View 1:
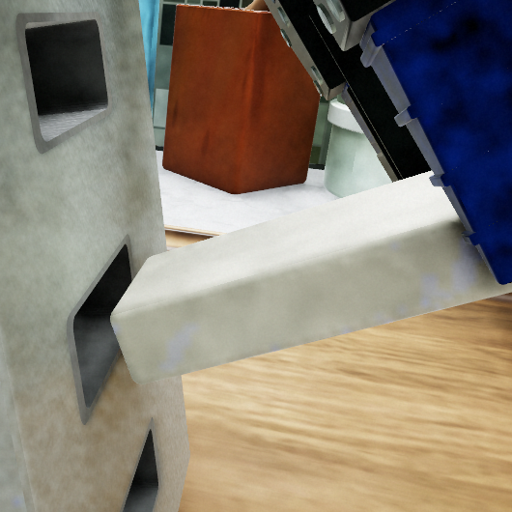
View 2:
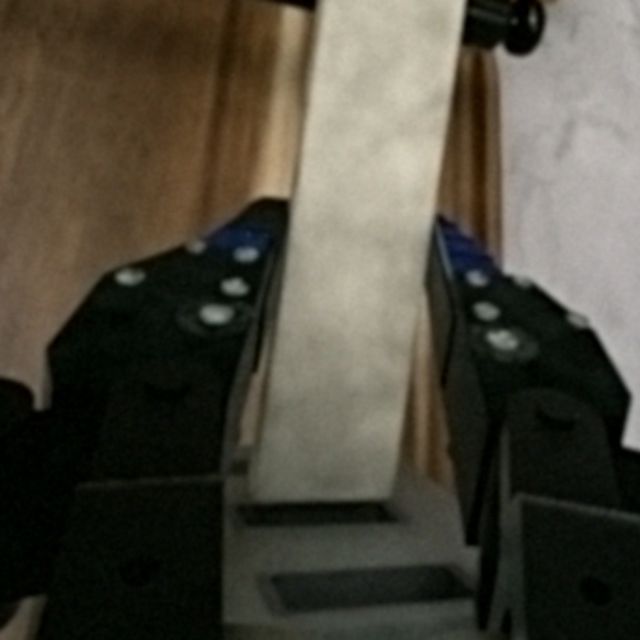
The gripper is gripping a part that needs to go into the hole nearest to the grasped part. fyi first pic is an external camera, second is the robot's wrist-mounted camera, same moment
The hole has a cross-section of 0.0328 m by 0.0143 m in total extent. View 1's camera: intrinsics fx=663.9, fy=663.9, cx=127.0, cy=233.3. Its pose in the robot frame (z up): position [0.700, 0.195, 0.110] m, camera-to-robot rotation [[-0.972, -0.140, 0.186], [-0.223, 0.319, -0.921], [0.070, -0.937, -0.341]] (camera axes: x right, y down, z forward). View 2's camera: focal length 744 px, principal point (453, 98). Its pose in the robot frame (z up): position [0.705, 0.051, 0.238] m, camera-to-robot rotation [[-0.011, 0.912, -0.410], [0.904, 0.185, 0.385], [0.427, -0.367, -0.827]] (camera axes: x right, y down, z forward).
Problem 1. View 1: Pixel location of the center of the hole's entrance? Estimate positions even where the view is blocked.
(109, 316)

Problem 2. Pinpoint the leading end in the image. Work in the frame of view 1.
(139, 315)

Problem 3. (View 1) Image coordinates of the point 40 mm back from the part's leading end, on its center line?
(399, 242)

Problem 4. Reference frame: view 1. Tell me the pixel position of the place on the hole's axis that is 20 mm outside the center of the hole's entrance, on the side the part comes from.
(235, 314)

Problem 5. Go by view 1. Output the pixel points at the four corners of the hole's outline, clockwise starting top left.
(126, 241), (136, 314), (86, 413), (71, 320)

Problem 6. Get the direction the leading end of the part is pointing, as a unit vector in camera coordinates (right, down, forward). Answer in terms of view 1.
[-0.92, 0.29, 0.27]

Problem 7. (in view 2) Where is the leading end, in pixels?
(320, 489)

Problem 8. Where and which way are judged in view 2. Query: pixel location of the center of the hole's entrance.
(318, 513)

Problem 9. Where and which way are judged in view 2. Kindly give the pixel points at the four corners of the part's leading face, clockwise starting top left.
(247, 476), (381, 473), (393, 502), (250, 506)

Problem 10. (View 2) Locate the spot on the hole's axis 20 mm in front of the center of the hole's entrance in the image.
(330, 414)

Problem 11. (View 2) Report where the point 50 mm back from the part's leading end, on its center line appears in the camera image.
(353, 259)

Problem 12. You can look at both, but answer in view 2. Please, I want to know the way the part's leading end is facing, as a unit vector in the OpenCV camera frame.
[-0.15, 0.99, 0.00]

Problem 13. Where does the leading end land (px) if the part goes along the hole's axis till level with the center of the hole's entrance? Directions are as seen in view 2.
(316, 514)

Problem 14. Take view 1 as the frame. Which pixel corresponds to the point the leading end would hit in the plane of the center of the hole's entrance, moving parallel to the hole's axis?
(109, 315)

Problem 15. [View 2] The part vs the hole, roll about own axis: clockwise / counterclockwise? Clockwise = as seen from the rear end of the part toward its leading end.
clockwise

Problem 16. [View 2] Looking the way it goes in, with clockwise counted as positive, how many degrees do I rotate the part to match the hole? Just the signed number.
-5

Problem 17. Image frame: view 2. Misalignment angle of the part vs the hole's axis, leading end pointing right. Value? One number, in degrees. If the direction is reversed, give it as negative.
-1

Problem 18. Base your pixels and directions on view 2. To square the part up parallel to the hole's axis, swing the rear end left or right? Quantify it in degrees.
left, 1°

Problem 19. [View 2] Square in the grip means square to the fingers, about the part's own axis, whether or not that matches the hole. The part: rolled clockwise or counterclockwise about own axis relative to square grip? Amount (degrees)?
counterclockwise, 10°

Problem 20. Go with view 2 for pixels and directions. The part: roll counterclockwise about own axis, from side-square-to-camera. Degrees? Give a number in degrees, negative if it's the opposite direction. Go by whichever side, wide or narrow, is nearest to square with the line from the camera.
12

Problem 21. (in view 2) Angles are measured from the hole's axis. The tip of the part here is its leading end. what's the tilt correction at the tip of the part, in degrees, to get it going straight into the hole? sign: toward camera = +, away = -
+14°
